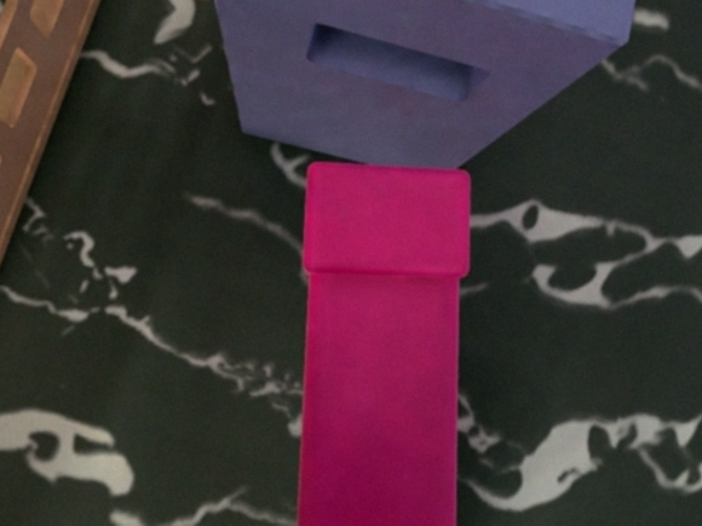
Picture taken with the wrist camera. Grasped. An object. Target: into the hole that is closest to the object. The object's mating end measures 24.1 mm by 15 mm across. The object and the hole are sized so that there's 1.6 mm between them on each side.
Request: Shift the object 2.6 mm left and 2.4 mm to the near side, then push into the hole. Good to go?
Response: No. Swing the object's tail end 11° left, pivoting on its leading end. Twist it 2° clockwise, as seen from its tail end. Then make that move, and slide it straight in.
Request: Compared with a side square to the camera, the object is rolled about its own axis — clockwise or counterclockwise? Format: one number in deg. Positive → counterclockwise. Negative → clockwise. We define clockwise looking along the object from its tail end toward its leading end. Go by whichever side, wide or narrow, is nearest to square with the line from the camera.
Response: -5
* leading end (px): (386, 173)
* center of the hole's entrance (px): (394, 65)
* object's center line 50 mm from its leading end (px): (373, 516)
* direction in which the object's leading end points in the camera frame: [0.02, -0.98, 0.18]
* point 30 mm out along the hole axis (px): (349, 253)
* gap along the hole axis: 16.5 mm
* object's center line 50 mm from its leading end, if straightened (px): (308, 510)
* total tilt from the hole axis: 11°
